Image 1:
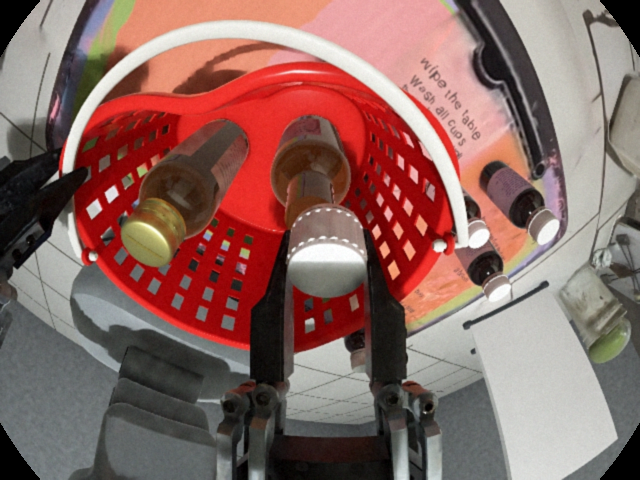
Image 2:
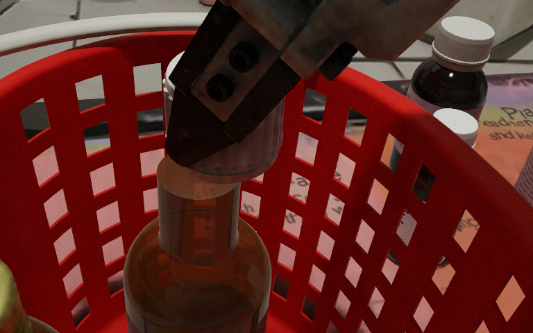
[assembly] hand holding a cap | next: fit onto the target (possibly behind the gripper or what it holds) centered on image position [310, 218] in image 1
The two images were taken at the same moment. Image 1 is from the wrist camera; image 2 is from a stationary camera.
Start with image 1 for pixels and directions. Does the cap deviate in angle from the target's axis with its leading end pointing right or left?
Right

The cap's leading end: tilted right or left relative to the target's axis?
Right

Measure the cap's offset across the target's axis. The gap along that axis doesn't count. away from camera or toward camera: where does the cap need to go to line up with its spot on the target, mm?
toward camera, 3.7 mm

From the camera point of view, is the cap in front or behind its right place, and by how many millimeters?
Behind, 3.7 mm

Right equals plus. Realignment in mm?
-7.2 mm

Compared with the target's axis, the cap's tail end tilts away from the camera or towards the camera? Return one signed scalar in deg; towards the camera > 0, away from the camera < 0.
+0.3

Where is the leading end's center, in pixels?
x=327, y=232

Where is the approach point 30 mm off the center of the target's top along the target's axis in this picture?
x=311, y=266

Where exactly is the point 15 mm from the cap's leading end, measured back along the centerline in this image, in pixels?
x=327, y=255

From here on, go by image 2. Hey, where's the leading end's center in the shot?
x=224, y=147

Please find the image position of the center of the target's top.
x=199, y=171

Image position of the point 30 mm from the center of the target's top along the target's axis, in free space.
x=200, y=79

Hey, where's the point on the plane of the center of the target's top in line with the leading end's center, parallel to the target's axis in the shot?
x=223, y=163

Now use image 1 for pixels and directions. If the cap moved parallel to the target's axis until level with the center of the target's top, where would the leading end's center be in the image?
x=326, y=224
